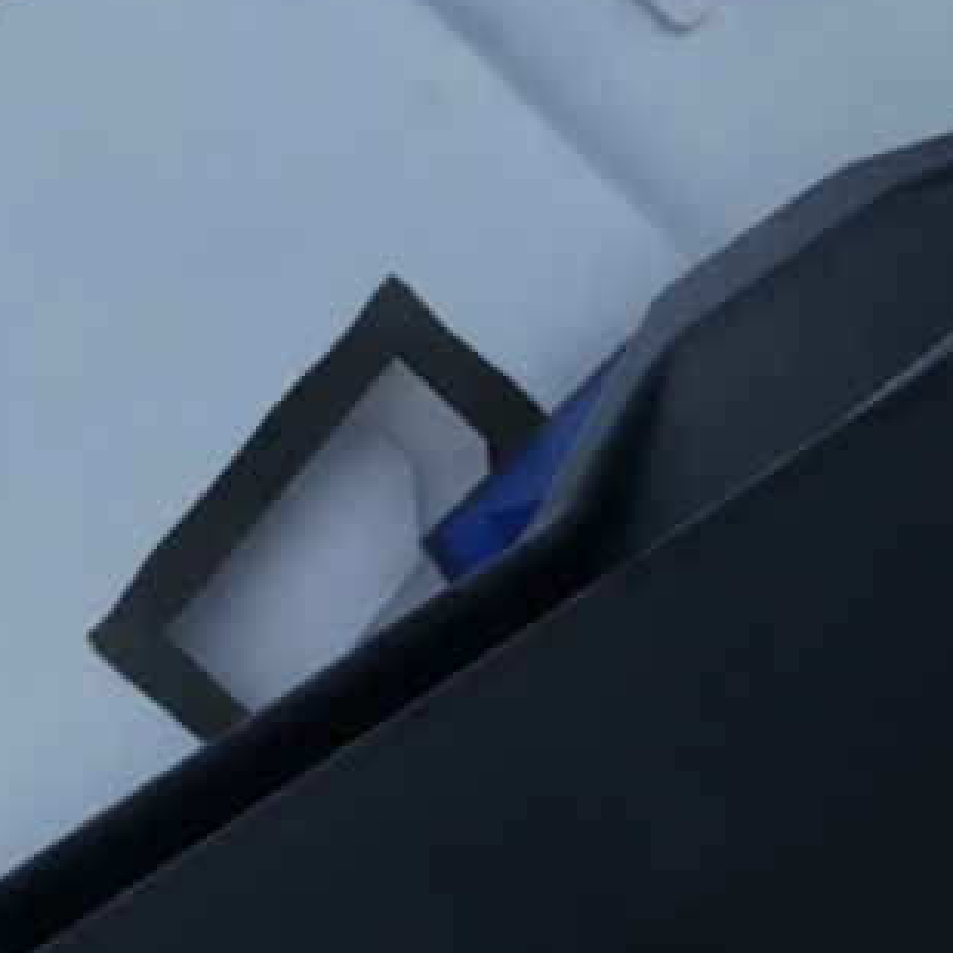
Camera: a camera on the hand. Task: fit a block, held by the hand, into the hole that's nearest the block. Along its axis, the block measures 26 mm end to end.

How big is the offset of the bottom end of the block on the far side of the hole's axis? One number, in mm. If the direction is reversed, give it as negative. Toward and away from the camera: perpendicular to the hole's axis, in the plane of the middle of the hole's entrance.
10.0

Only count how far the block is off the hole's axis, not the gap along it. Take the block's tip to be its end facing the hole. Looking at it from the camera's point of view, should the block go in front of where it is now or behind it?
front

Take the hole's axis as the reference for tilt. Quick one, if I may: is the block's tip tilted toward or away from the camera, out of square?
Toward

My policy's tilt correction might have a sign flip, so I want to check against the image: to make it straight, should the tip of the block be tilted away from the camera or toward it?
The tip should be tilted away from the camera.

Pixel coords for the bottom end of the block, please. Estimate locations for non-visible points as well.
[573, 500]

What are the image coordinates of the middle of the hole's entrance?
[356, 561]

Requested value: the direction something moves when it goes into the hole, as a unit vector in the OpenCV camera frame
[-0.33, 0.15, 0.93]

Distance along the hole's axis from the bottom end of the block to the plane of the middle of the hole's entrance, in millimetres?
4.3 mm

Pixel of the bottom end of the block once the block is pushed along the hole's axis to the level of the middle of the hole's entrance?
[540, 509]
